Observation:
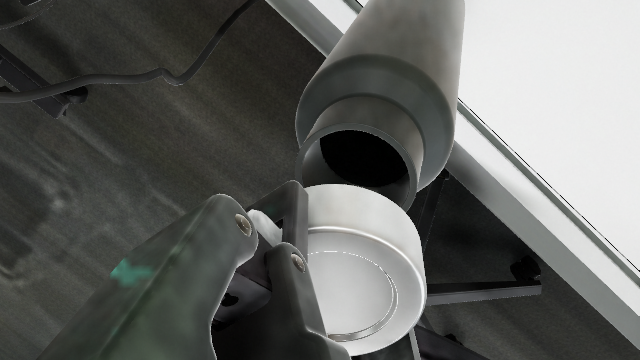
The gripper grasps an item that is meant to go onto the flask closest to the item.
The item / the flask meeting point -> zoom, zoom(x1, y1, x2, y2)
zoom(210, 30, 520, 340)
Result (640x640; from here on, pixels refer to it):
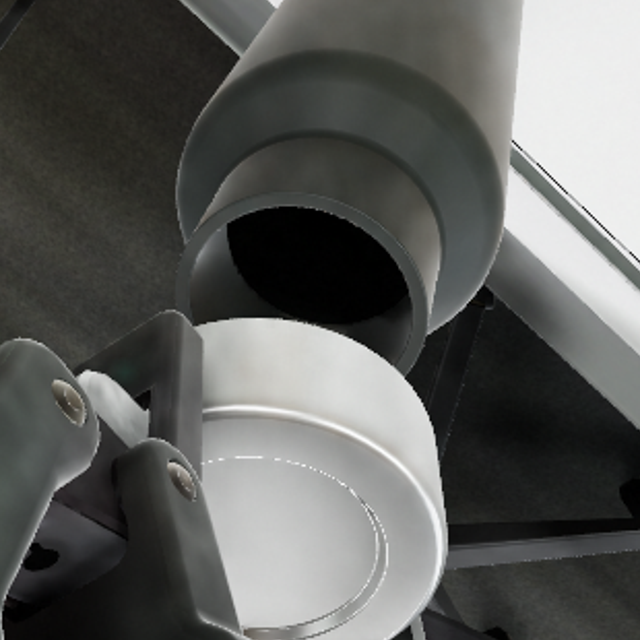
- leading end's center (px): (261, 457)
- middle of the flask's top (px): (298, 309)
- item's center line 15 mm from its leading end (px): (257, 523)
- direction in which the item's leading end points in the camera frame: [0.07, -0.56, 0.83]
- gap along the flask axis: 36.0 mm
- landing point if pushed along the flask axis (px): (302, 340)
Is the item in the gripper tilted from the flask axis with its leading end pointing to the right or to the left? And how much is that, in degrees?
10 deg left
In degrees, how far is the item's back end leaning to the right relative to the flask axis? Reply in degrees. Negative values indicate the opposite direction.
10
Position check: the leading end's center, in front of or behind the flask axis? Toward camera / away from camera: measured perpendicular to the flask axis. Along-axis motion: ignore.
behind
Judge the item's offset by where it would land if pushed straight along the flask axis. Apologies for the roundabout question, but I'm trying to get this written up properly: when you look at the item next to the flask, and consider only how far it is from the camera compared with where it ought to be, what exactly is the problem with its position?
It's too far from the camera
